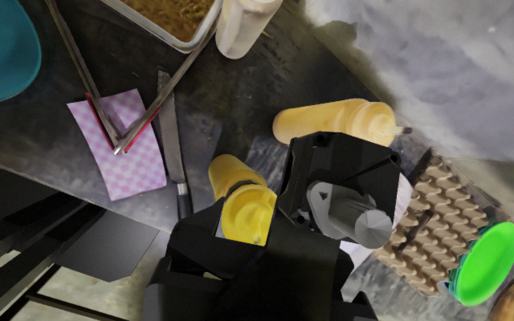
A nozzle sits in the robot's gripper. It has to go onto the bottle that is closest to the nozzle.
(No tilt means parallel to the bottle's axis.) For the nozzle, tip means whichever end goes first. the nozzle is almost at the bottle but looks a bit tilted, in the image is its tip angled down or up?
its tip is angled down.
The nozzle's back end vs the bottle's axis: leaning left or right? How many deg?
10.4° left
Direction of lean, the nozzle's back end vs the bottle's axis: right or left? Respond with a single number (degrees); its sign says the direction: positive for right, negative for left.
-10.4
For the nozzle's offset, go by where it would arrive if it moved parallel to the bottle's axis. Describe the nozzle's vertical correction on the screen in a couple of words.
Move it down
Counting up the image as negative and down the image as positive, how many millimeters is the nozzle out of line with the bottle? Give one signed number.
-4.9 mm
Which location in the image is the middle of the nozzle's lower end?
x=252, y=214
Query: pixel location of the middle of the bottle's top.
x=249, y=205
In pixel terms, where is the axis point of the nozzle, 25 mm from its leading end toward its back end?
x=254, y=224
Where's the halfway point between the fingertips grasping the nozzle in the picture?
x=253, y=209
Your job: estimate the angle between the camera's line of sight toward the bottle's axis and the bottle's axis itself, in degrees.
24.5
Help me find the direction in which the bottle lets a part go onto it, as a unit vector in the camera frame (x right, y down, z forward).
[-0.27, -0.15, 0.95]
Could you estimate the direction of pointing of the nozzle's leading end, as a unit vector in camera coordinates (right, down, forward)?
[-0.09, -0.09, 0.99]
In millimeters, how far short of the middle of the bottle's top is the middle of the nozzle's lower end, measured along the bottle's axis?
Can't tell exactly at this size: about 14 to 39 mm. A closer look would help.
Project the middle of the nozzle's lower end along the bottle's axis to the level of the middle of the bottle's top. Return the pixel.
x=243, y=201
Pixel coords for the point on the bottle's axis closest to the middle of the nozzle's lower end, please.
x=258, y=218
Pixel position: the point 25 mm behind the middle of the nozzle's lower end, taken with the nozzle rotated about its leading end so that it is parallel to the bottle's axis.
x=259, y=226
